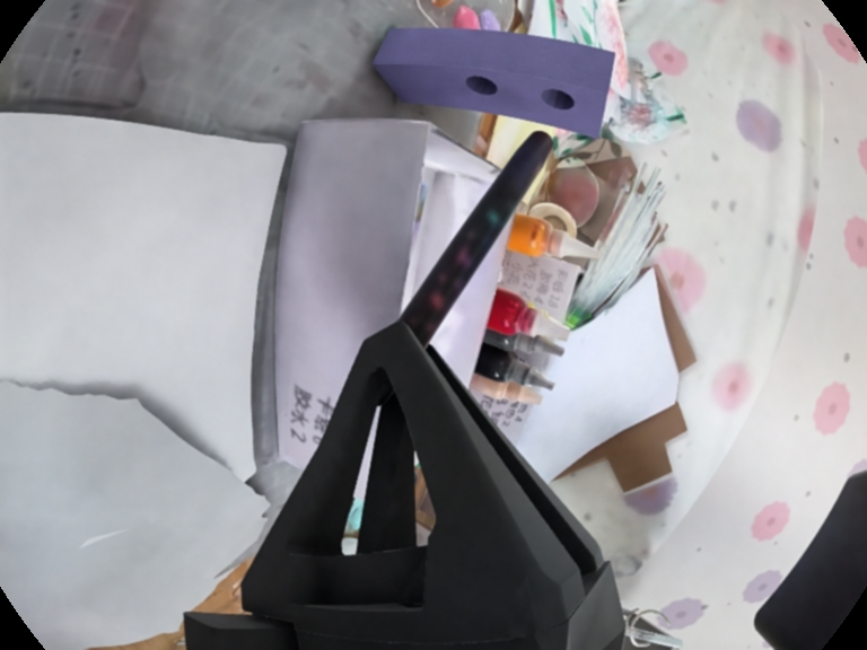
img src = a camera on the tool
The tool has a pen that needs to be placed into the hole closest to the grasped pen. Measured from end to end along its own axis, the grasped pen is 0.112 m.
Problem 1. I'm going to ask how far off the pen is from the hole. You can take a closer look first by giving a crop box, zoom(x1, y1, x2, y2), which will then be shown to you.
zoom(400, 40, 630, 270)
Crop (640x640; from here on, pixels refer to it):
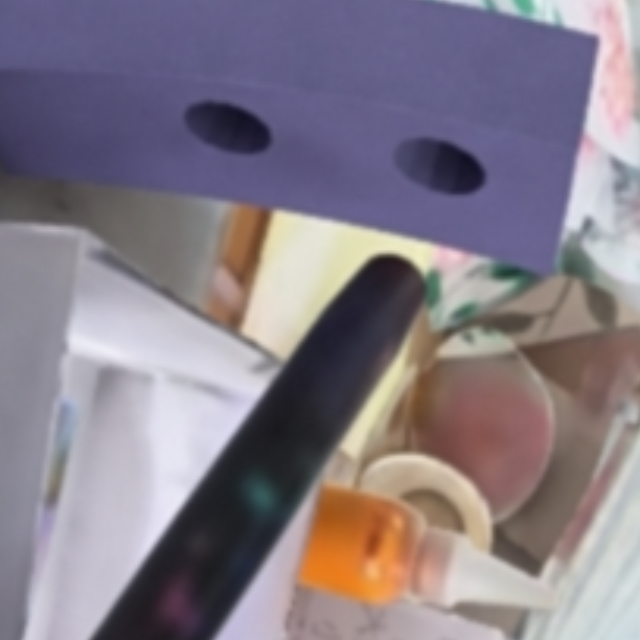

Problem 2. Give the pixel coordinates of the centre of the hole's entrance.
(439, 167)

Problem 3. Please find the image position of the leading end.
(402, 271)

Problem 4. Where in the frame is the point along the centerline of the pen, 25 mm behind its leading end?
(318, 393)

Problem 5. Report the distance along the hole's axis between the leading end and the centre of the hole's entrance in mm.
21.7 mm

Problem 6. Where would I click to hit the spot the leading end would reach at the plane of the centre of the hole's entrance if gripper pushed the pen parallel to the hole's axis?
(437, 151)

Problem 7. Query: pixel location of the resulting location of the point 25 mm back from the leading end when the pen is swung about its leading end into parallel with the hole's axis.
(353, 432)

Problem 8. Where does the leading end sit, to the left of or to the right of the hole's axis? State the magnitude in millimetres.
0.8 mm left

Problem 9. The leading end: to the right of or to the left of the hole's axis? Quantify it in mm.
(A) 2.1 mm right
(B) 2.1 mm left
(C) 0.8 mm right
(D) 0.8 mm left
D

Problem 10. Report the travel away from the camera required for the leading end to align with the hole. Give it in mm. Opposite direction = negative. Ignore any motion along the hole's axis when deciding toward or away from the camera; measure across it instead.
3.9

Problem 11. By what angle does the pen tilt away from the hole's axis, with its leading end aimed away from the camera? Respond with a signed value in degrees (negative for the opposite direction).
14.9

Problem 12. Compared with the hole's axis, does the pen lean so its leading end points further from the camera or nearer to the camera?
further

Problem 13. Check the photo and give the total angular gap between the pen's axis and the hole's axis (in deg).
19.4
